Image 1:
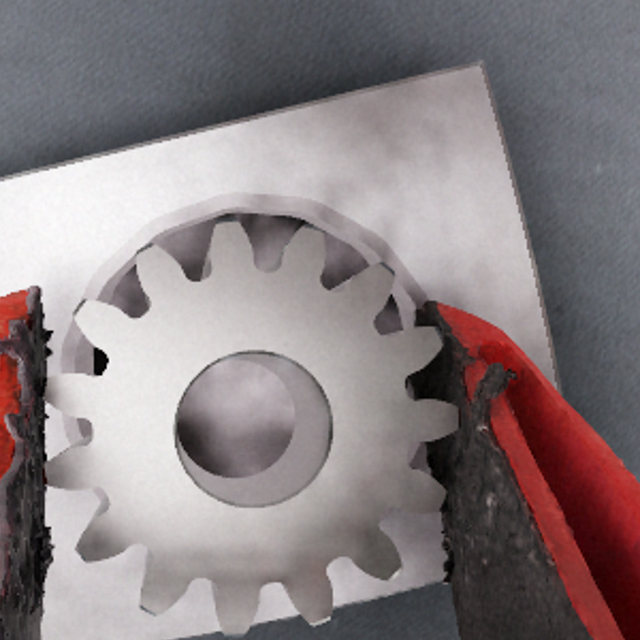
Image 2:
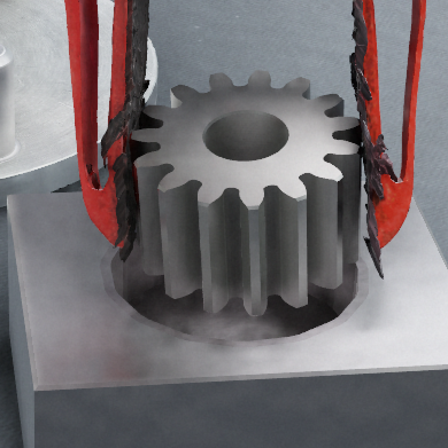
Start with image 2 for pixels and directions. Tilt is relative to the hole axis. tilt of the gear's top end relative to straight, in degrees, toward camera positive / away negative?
+8°
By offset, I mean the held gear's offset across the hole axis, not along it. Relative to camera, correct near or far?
Near
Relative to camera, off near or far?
Far
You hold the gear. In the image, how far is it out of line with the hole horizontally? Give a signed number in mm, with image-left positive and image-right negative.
-2.4 mm
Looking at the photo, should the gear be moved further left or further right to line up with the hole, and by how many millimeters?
Further left, 2.4 mm
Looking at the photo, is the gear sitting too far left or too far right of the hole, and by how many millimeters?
Too far right, 2.4 mm
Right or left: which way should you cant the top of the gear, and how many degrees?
Right, 4 degrees
